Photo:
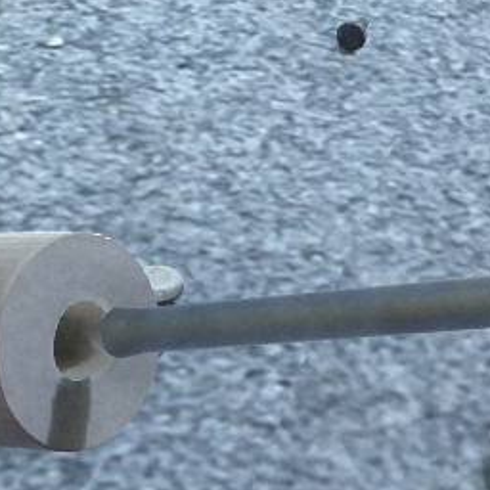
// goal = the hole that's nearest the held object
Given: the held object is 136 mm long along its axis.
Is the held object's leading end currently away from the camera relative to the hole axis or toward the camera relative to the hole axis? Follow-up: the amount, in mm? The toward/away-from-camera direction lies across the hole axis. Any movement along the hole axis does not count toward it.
Toward, 0.4 mm
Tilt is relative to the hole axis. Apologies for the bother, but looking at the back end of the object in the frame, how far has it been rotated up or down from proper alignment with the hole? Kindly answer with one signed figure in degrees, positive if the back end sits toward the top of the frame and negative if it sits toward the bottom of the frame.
+5.0°
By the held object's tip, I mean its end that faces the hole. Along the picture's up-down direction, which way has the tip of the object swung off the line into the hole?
Downward
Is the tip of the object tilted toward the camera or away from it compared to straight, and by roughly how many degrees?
Away from the camera, 2.1°
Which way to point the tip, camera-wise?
Toward the camera.
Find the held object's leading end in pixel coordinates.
[96, 334]
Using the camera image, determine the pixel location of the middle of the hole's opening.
[82, 340]
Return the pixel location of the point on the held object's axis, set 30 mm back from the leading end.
[363, 307]
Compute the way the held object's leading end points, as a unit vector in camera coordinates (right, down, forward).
[-0.81, 0.16, 0.56]
